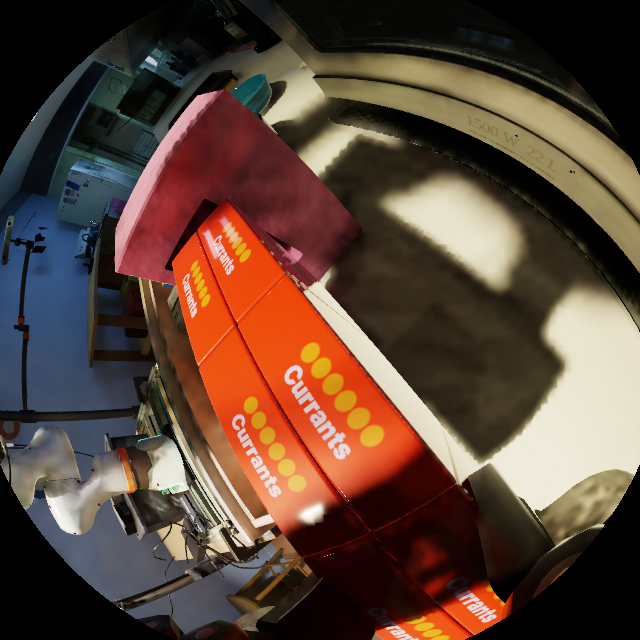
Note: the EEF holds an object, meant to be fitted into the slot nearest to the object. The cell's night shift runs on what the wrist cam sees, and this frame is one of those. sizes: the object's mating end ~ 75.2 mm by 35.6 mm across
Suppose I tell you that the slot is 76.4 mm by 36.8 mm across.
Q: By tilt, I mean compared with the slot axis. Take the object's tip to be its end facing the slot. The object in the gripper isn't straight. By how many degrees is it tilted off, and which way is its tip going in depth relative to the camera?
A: 4°, tip away from the camera

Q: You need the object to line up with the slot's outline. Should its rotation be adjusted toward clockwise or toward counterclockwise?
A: It should be adjusted toward counterclockwise.

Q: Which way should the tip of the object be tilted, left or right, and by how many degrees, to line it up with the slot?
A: Left, 4 degrees

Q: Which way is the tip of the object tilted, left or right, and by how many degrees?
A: Right, 4 degrees
